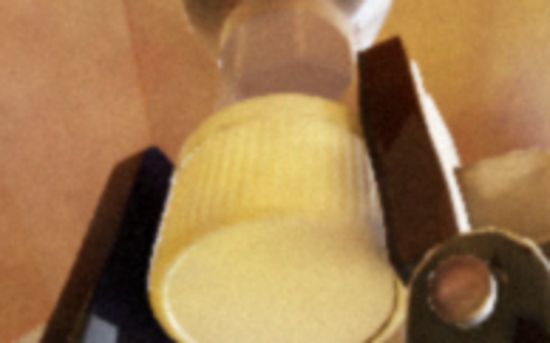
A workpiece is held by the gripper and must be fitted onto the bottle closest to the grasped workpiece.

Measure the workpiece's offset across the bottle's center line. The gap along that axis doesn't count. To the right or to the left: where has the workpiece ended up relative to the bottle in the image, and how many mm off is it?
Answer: To the left, 2 mm

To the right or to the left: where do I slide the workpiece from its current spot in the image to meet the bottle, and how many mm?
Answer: To the right, 2 mm

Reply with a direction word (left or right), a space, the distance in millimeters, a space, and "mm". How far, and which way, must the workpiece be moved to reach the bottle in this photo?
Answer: right 2 mm

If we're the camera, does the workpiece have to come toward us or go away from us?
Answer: toward us
